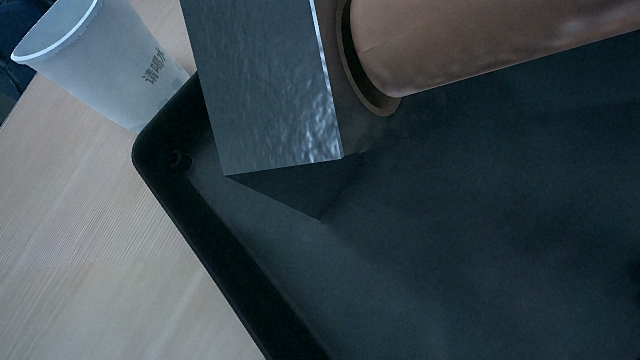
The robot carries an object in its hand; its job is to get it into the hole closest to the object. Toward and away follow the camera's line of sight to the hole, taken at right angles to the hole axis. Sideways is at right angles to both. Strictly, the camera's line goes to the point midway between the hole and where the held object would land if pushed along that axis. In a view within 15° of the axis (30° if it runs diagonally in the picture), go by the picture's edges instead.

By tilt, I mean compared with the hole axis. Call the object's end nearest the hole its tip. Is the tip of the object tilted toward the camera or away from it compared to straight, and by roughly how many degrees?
Away from the camera, 4°
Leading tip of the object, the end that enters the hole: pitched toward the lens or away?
Away
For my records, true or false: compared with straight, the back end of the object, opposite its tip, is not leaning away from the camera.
True
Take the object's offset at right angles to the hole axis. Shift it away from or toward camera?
Away
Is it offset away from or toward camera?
Toward
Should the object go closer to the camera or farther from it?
Farther
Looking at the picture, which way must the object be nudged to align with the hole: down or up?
Down
